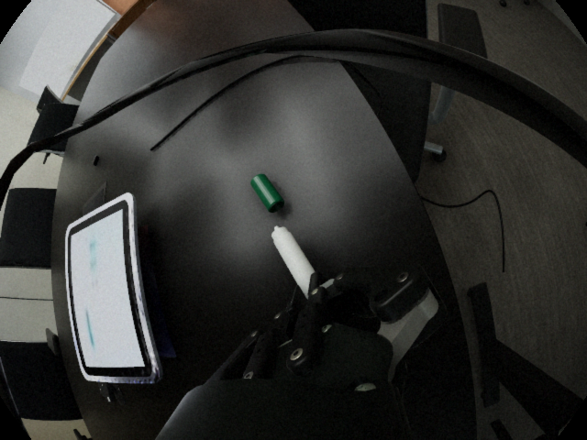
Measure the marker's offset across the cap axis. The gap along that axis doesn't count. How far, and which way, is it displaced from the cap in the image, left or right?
11.5 mm left
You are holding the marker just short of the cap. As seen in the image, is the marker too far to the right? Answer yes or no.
No
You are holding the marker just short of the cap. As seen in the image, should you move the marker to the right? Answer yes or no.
Yes
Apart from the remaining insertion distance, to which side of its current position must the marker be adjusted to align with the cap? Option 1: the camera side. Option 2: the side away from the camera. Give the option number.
2
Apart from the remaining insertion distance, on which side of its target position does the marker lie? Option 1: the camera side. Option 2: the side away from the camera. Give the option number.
1
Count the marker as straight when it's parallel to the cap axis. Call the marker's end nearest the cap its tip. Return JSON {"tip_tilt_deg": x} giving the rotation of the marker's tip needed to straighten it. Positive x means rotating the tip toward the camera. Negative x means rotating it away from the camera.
{"tip_tilt_deg": 7.1}
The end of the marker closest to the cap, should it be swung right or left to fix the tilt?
It should be swung left.
